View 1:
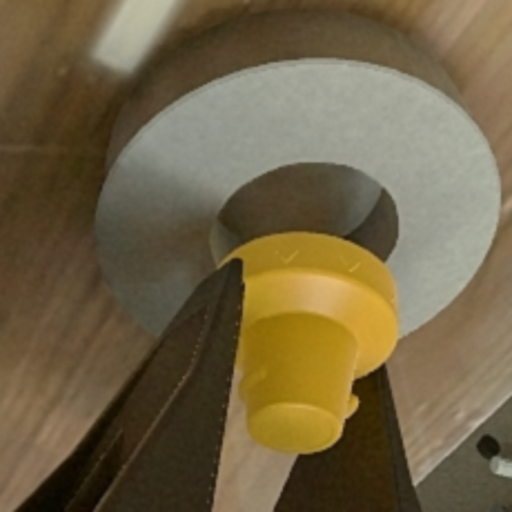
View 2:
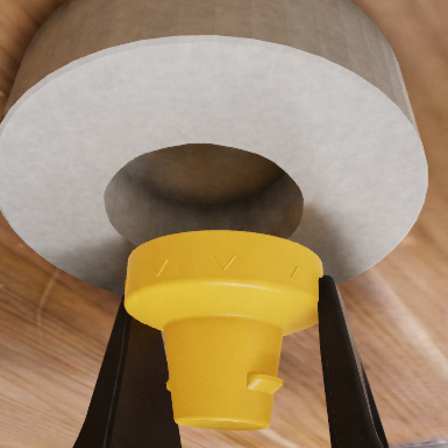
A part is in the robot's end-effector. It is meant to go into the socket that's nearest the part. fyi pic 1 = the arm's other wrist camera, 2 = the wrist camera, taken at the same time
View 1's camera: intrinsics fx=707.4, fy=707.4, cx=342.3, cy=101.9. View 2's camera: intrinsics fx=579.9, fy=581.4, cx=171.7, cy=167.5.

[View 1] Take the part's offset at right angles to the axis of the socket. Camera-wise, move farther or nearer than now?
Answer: Nearer
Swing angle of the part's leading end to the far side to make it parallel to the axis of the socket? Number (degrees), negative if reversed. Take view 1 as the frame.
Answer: +4
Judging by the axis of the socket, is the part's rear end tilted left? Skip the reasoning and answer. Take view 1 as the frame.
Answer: yes
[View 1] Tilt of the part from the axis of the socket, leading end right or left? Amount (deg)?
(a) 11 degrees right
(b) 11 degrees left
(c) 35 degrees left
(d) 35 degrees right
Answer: a
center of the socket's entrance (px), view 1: (306, 238)
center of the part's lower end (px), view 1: (304, 295)
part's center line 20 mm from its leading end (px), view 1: (298, 378)
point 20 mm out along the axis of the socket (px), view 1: (318, 305)
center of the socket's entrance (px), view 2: (202, 211)
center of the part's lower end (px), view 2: (223, 267)
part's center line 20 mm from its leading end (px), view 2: (222, 366)
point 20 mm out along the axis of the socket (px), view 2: (199, 293)
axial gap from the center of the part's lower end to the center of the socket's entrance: 11.4 mm
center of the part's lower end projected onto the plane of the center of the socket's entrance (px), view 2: (223, 223)
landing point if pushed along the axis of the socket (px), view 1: (298, 258)
